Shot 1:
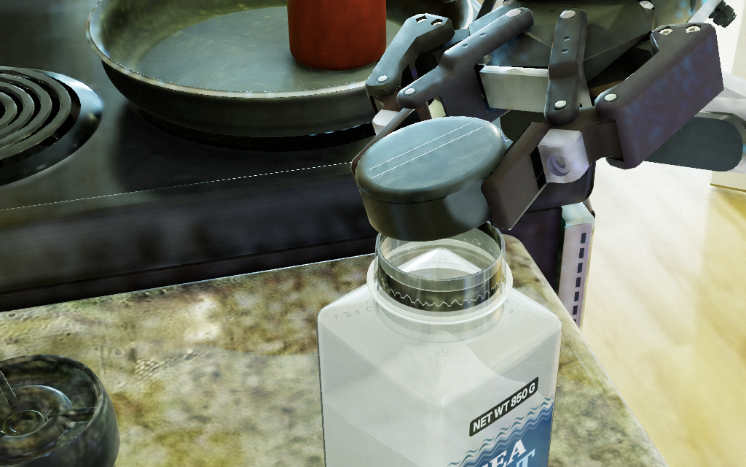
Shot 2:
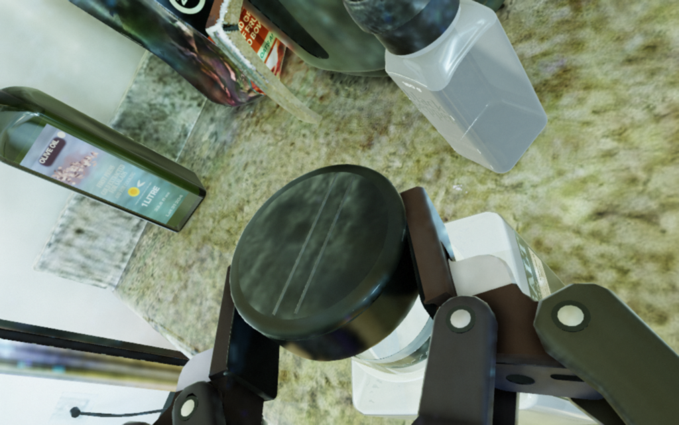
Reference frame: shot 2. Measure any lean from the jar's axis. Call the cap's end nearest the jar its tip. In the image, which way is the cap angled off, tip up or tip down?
Tip down
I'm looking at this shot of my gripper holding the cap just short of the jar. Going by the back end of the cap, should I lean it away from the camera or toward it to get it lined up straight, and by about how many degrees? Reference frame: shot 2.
Away from the camera, 4°
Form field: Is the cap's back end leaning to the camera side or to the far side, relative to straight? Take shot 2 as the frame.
The back end leans 4° to the camera side.
